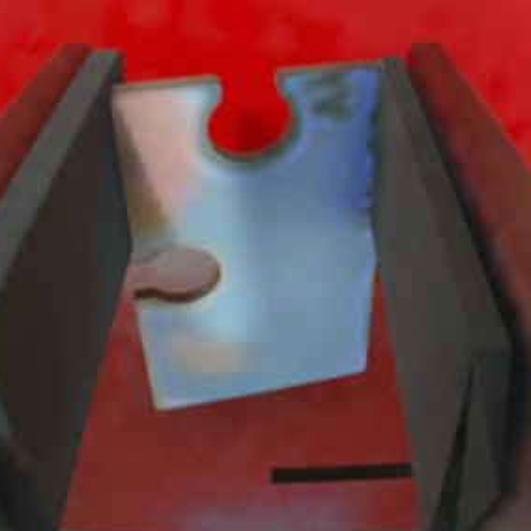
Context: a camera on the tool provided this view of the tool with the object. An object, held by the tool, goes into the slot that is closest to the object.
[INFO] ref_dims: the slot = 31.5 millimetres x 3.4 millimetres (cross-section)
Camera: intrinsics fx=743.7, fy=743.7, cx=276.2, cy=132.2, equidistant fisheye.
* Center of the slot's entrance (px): (378, 471)
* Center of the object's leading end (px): (258, 390)
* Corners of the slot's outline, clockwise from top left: (270, 467), (479, 456), (485, 470), (271, 483)
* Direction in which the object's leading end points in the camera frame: [-0.01, 0.83, 0.55]
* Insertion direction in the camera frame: [0.01, 0.96, 0.29]
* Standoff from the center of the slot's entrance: 13 mm
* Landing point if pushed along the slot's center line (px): (260, 459)
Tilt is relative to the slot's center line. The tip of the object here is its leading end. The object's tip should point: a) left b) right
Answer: b
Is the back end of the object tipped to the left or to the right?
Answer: right
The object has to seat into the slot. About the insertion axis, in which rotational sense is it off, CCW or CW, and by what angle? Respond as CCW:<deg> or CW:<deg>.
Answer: CCW:11
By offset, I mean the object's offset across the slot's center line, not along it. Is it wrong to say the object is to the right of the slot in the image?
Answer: Yes
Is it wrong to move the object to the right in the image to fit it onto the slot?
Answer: No
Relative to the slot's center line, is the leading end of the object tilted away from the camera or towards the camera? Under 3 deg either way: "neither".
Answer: Away
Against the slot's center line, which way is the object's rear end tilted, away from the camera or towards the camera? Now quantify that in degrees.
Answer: Towards, 17 deg
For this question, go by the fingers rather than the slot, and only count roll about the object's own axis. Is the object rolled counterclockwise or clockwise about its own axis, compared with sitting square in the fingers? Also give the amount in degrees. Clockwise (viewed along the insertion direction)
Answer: Counterclockwise, 13 deg
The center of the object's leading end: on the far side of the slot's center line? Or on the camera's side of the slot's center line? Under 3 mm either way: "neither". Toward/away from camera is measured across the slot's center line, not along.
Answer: neither
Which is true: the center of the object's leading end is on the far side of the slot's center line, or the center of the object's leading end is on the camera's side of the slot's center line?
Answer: Far side
